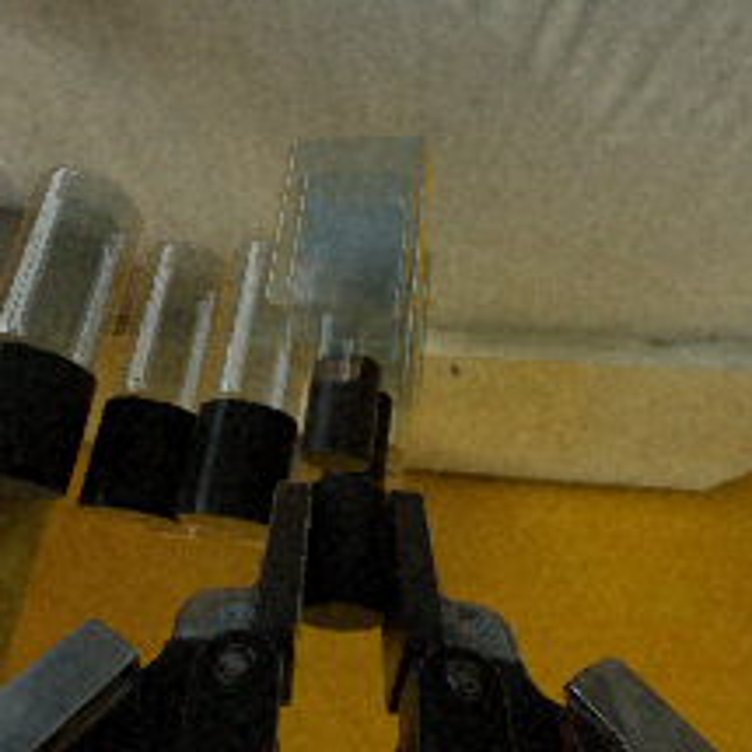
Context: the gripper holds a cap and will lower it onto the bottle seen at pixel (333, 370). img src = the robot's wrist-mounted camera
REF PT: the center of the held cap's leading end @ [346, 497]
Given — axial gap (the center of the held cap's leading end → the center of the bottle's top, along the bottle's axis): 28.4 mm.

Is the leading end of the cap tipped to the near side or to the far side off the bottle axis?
far side
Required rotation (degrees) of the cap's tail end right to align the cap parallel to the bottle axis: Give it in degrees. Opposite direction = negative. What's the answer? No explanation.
-3.3
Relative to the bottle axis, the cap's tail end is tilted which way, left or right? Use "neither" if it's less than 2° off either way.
right
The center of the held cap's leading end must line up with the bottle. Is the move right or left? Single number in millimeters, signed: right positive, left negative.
-6.8
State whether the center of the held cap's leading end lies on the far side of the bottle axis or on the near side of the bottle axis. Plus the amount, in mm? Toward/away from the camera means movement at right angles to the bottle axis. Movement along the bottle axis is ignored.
far side, 5.6 mm
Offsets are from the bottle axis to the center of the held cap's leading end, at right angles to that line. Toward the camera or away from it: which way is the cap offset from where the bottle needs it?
Away
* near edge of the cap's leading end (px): [349, 475]
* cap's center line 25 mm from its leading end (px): [341, 606]
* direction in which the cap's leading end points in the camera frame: [0.05, -0.82, 0.57]
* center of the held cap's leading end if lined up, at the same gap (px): [316, 488]
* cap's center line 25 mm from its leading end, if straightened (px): [332, 612]
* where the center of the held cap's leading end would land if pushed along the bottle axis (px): [360, 384]
